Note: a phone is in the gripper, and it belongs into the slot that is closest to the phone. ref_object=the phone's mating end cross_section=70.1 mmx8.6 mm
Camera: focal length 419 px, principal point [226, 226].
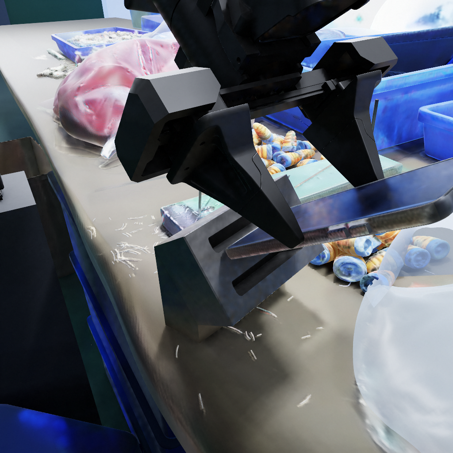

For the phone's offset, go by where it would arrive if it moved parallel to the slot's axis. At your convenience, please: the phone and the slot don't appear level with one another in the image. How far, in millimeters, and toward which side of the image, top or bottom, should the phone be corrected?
Toward the top, 9 mm
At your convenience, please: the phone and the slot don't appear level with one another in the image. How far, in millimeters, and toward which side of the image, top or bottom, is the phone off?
Toward the bottom, 9 mm
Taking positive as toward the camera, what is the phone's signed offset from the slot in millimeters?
-4 mm
